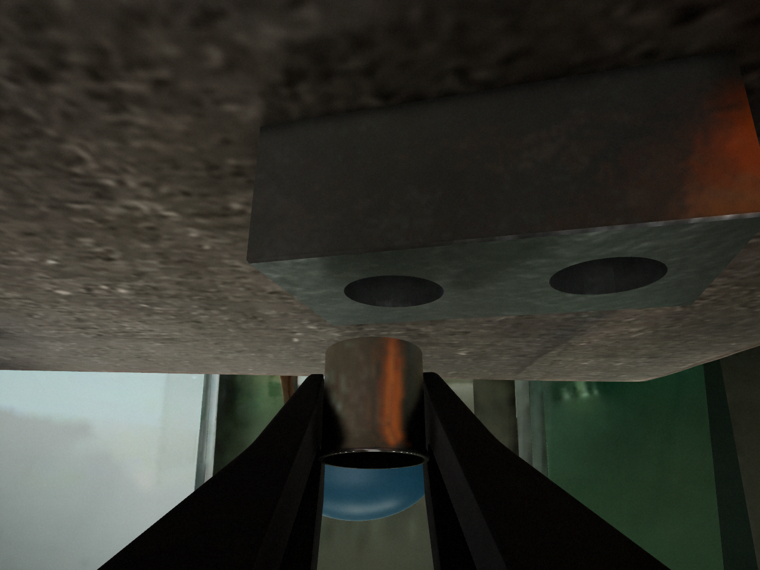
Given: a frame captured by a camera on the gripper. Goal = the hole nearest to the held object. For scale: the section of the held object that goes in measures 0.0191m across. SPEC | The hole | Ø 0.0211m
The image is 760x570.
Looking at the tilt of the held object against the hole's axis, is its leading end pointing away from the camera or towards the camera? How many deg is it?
away, 8°
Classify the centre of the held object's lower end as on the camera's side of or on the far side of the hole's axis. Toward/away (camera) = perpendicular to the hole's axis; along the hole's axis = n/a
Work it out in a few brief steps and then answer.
Leading end at (373, 353), hole at (393, 292)
Gap along the axis ≈ 13.8 mm
Pushed straight in, it lands at (375, 288)
Its miss has a component of 4.4 px towards the camera
Scale that way ≈ 1.53 px/mm
Offset = 4.4 / 1.53 = 2.9 mm
So: camera's side
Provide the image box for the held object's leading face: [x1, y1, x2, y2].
[325, 336, 422, 368]
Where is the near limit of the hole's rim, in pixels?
(394, 275)
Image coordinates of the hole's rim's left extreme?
(343, 292)
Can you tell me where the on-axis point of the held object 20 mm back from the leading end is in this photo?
(373, 458)
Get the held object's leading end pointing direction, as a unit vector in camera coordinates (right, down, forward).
[0.00, -0.89, 0.45]
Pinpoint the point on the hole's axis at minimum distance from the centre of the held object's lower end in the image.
(393, 357)
